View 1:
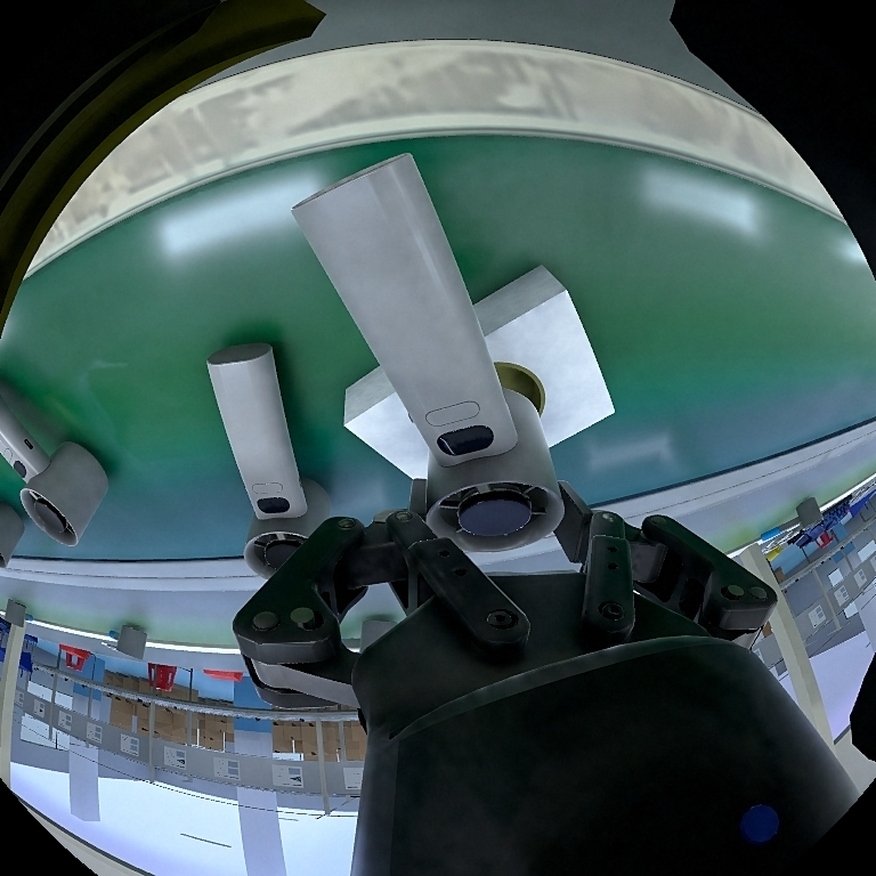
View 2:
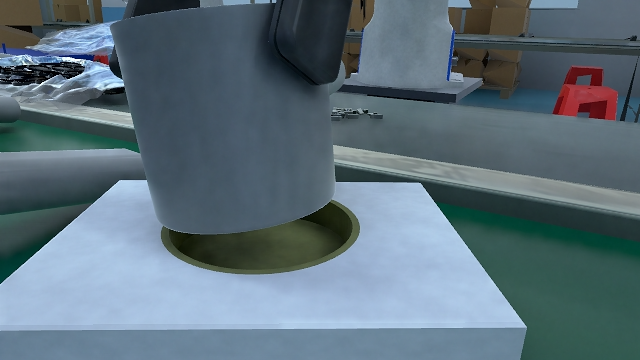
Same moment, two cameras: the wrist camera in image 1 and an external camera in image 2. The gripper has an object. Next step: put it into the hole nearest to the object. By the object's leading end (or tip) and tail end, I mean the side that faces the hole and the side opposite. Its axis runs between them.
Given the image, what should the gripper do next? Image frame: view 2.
Tilt the object's tail end 6° right and 5° toward the camera, pivoting on its leading end. Shift the object 4.3 mm right. Then push it straight in.
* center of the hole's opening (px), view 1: (487, 412)
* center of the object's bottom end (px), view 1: (485, 428)
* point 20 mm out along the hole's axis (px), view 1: (497, 440)
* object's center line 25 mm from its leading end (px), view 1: (489, 467)
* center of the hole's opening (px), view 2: (263, 222)
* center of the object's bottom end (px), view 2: (248, 200)
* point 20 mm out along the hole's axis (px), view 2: (261, 163)
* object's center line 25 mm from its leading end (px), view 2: (236, 120)
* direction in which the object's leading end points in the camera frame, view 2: [0.10, 0.96, 0.27]
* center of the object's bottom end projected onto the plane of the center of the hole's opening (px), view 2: (249, 223)
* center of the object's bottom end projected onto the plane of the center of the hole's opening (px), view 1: (481, 417)
